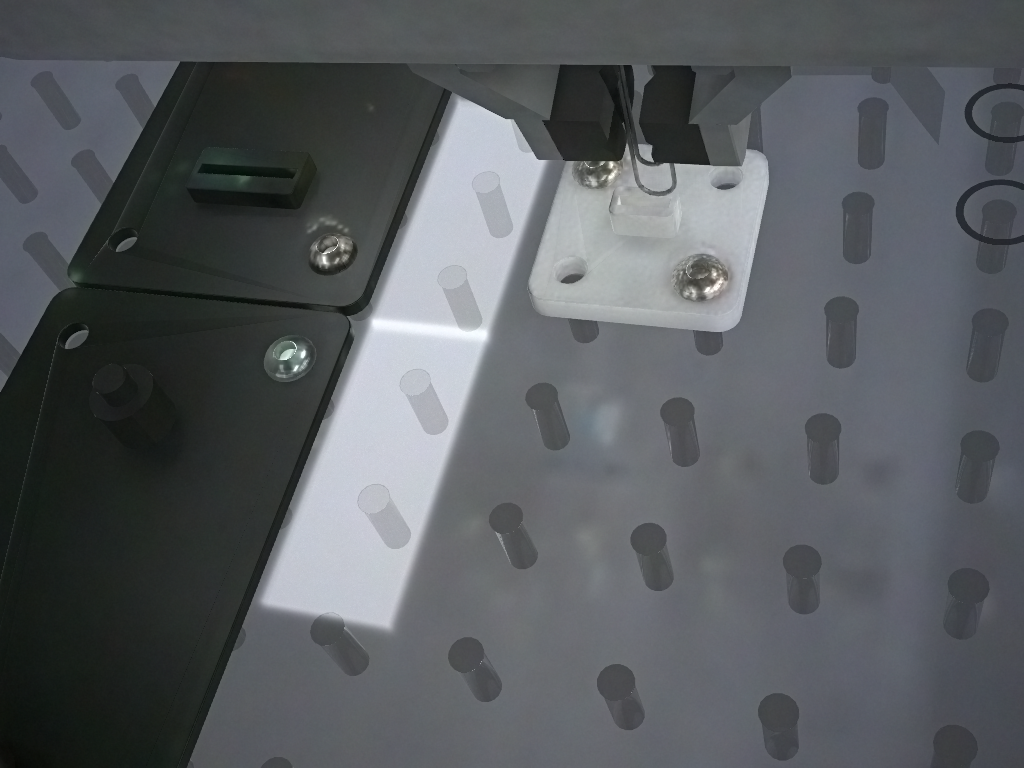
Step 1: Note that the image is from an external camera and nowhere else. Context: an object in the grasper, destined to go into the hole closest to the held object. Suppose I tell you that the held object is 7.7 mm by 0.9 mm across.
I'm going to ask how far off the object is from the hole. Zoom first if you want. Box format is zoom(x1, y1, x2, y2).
zoom(550, 50, 740, 240)
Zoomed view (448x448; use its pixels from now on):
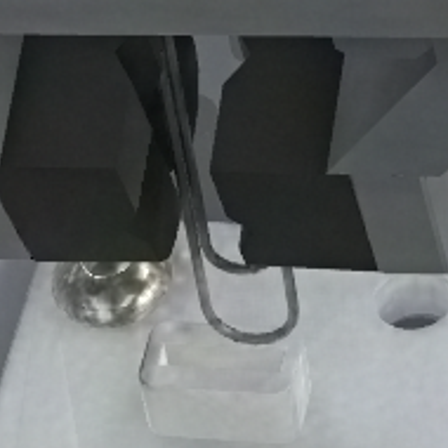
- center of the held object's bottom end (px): (255, 343)
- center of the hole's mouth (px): (220, 356)
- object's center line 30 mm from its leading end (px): (203, 45)
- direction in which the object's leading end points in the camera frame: [0.22, 0.57, 0.79]
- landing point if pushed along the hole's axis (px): (259, 364)
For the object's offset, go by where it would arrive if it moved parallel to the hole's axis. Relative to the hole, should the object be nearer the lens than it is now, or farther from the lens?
Farther
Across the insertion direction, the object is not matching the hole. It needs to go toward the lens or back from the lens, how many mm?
Back from the lens, 1.7 mm.
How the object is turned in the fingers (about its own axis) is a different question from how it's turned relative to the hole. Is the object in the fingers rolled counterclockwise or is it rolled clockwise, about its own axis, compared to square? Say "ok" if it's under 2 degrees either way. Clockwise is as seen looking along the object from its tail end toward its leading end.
ok
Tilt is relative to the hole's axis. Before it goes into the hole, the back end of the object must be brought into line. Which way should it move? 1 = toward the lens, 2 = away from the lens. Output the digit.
1
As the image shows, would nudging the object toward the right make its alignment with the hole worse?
Yes
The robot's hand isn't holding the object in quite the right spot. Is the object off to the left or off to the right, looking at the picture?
It's off to the right.
